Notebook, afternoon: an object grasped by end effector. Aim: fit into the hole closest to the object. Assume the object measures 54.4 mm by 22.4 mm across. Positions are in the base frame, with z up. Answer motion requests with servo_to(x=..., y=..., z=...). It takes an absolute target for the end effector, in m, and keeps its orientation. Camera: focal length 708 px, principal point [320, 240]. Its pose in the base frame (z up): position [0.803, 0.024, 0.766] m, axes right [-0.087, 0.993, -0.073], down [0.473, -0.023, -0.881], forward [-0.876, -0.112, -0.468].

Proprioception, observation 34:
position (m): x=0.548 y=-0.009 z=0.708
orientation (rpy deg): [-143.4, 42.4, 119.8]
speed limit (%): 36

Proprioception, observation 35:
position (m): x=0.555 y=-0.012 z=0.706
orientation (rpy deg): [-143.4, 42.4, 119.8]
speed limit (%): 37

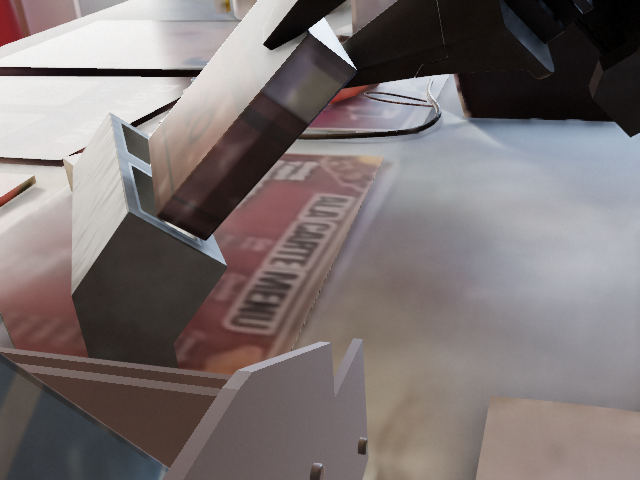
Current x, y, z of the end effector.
x=0.555 y=-0.012 z=0.706

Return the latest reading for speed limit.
37%

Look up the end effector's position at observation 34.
x=0.548 y=-0.009 z=0.708
